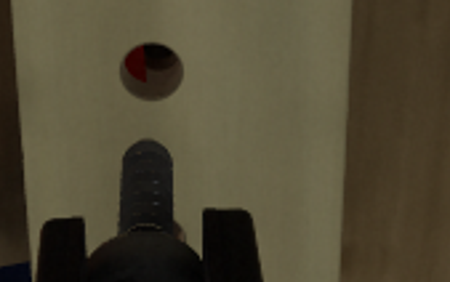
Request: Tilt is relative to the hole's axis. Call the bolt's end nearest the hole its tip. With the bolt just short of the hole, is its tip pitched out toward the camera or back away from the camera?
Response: Out toward the camera
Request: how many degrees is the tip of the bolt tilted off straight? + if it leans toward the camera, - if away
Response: +2.7°
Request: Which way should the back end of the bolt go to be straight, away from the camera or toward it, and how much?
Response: Toward the camera, 2.7 degrees.
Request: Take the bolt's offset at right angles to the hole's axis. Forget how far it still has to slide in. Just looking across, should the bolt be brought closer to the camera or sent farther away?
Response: closer
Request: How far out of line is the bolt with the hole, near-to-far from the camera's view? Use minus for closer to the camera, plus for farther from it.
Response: +2 mm
